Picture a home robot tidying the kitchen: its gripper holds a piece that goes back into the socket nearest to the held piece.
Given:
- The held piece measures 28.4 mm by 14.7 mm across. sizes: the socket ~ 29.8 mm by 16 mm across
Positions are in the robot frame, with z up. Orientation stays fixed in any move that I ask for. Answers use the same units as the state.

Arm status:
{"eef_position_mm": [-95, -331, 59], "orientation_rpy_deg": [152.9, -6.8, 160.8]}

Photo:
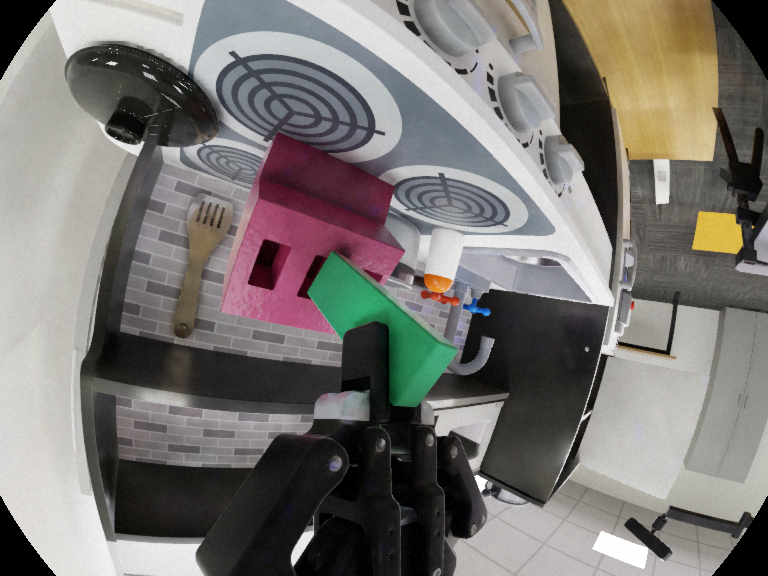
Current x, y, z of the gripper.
[-95, -331, 59]
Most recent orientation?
[152.9, -6.8, 160.8]
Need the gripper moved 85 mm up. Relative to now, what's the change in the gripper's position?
[0, 0, 85]
